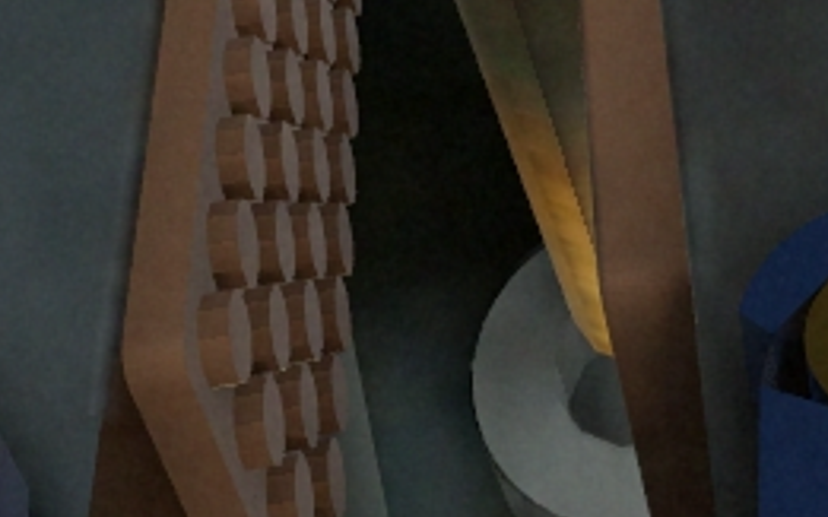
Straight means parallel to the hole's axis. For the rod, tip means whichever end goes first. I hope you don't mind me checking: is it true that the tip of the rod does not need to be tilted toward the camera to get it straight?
No
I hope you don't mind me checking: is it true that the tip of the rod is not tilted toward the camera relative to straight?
Yes
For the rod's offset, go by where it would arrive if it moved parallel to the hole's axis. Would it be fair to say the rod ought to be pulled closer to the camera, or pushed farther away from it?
pulled
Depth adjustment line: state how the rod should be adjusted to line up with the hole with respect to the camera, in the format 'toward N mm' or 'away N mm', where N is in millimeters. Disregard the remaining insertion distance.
toward 4 mm
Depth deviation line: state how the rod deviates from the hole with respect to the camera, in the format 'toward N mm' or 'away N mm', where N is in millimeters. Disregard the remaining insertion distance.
away 4 mm
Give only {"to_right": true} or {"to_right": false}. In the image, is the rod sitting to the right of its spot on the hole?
{"to_right": true}
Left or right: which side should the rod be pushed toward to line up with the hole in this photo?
left
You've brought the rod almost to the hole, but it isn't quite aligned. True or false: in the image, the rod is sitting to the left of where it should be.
False
